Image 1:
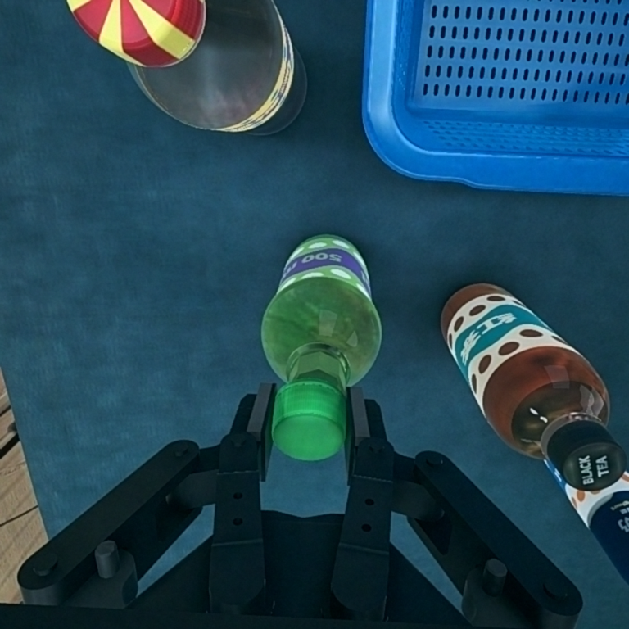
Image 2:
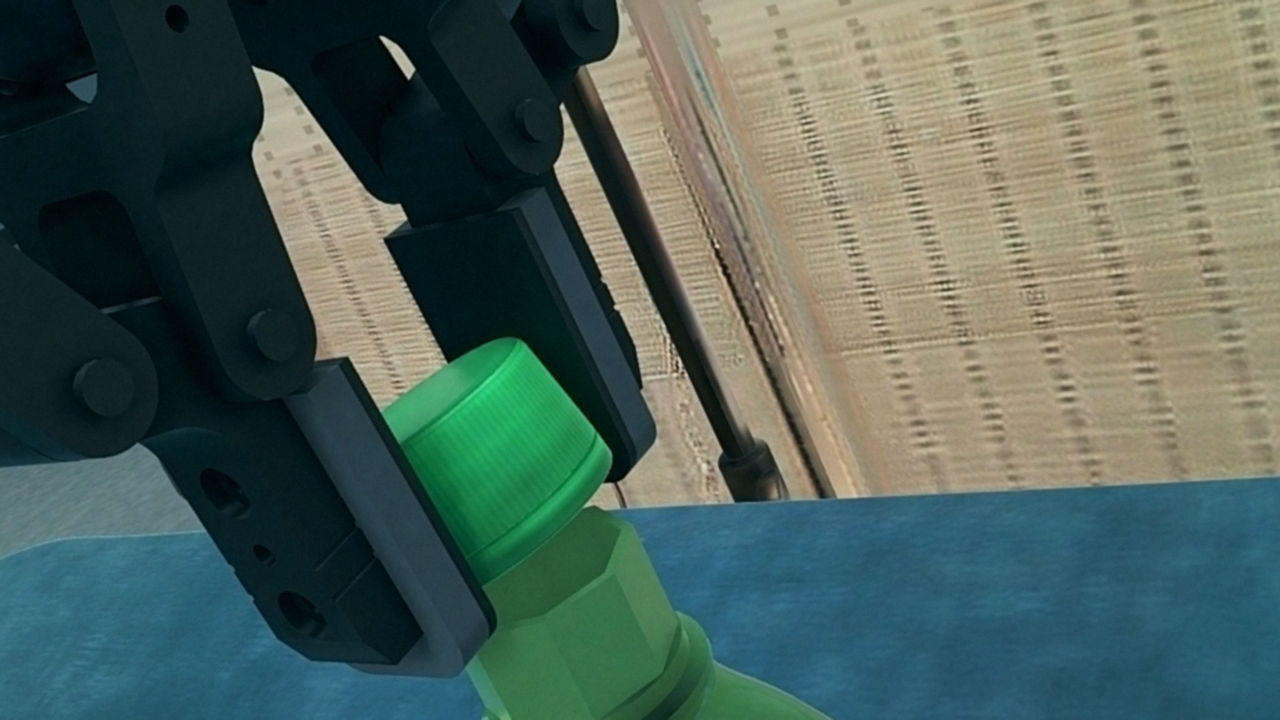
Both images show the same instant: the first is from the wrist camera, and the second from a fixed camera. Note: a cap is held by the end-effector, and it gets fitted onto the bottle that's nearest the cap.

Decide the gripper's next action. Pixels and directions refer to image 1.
Swing the cap's rear end 14° to the near side, pivoting on its leading end. Shift the cap 2.0 mm right and 3.7 mm to the near side. Then slide it straight on.
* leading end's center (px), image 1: x=310, y=404
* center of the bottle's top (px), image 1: x=316, y=392
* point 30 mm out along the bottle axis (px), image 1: x=313, y=433
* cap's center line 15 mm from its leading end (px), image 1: x=308, y=431
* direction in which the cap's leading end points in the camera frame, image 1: [0.04, -0.57, 0.82]
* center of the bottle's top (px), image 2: x=534, y=568
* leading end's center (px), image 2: x=507, y=528
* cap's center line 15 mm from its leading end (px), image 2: x=433, y=429
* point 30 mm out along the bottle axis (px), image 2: x=424, y=351
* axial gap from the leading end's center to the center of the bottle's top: 4.2 mm
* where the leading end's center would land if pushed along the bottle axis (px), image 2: x=522, y=557
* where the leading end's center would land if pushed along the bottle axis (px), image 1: x=311, y=399
